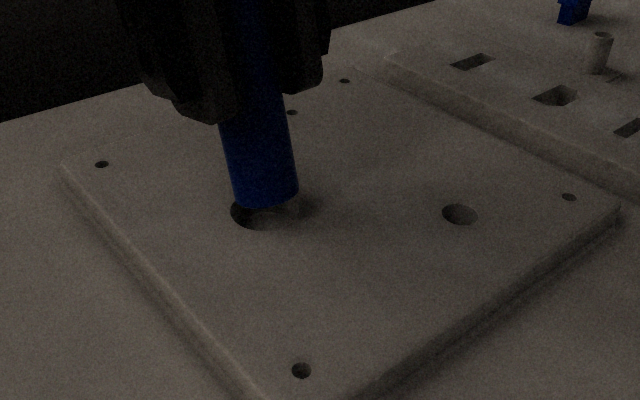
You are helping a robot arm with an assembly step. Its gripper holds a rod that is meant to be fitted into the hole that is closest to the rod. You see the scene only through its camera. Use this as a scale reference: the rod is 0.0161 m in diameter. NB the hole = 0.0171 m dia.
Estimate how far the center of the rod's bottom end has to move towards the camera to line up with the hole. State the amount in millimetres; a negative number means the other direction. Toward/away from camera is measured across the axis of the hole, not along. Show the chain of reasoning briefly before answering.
Bottom at (267, 194), hole at (264, 209)
Gap along the axis ≈ 5.7 mm
Pushed straight in, it lands at (268, 212)
Its miss has a component of 3.9 px closer to the camera
Scale that way ≈ 2.37 px/mm
Offset = 3.9 / 2.37 = 1.6 mm
Final answer: -1.6
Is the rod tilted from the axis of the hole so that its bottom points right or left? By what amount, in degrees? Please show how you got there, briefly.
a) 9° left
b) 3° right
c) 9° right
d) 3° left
Bottom at (267, 194)
30 mm back along its center line: (242, 75)
If it were straight, that would be at (263, 82)
The difference has a component of 20.3 px left
At about 4.53 px/mm, that's 20.3 / 4.53 = 4.5 mm
Its top leans asin(4.5 / 30) = 9° that way, so its bottom points right
Final answer: c
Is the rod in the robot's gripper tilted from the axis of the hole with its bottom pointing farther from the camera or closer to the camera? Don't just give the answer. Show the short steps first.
If it were straight, the rod would be seen about 55° from end-on
It's seen about 66° from end-on
Its top leans 66 - 55 = 11° farther from the camera, so its bottom points closer to the camera
Final answer: Closer
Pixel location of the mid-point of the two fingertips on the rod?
(242, 67)
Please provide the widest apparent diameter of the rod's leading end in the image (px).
65 px
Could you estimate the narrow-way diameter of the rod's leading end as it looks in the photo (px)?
26 px
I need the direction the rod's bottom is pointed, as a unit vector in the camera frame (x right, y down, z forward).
[0.15, 0.89, 0.43]
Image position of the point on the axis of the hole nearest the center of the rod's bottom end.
(264, 190)
